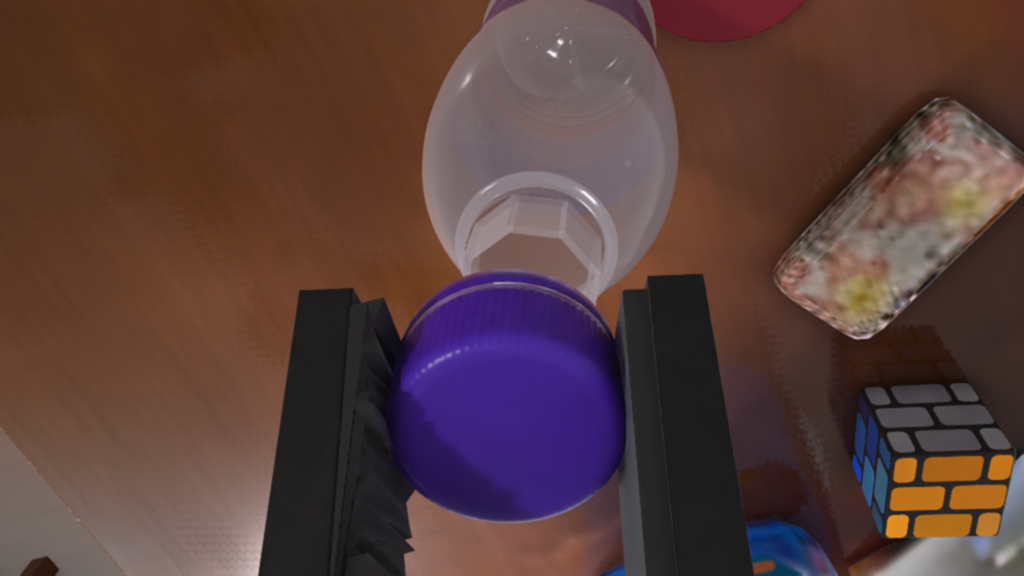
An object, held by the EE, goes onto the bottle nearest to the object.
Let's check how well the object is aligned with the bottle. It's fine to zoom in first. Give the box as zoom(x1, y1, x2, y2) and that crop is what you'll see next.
zoom(240, 80, 720, 560)
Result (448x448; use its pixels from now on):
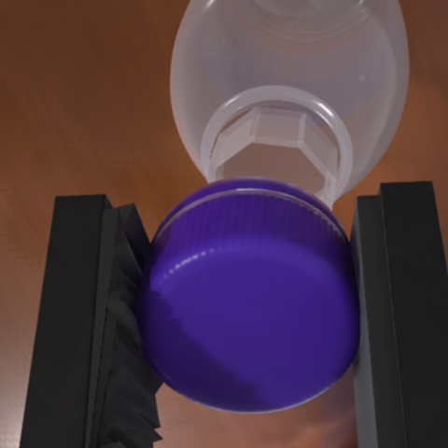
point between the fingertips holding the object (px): (248, 237)
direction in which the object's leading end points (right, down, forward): [0.00, -0.50, 0.87]
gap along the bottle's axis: 27.6 mm
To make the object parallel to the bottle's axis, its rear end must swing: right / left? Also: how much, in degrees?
5° left
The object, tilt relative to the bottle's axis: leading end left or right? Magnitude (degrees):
5° left
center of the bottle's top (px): (270, 195)
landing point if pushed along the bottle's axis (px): (265, 176)
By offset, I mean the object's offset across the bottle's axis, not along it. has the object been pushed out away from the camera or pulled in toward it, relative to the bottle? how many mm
pulled in toward the camera, 3.7 mm
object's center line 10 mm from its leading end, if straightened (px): (243, 304)
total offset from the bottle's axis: 3.9 mm
